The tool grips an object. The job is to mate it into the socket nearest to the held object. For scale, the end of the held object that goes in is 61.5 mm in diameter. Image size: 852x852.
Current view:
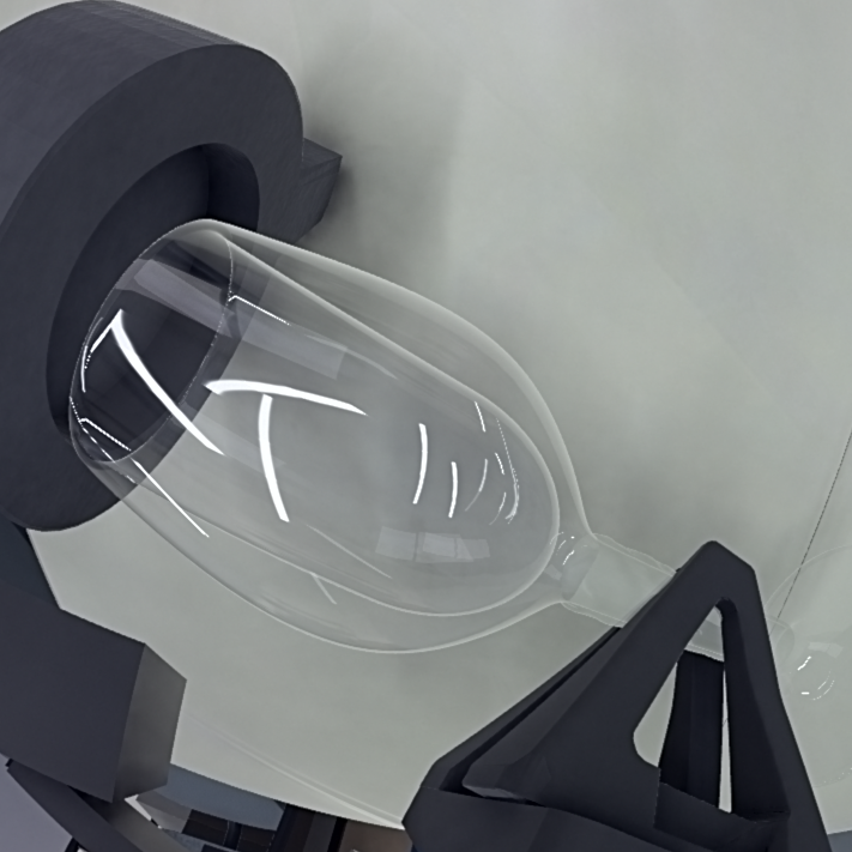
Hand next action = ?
Move the object 8.2 mm up in the image and 4.9 mm towards the camera. Then slide it straight in.
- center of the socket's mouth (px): (165, 304)
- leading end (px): (158, 347)
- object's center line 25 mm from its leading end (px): (252, 404)
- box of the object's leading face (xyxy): [65, 217, 235, 468]
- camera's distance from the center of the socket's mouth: 12.3 cm
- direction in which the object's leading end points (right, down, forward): [-0.87, -0.46, -0.18]
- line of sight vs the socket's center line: 61°
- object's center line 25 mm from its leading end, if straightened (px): (252, 403)
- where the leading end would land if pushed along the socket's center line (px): (155, 345)
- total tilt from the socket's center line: 1°
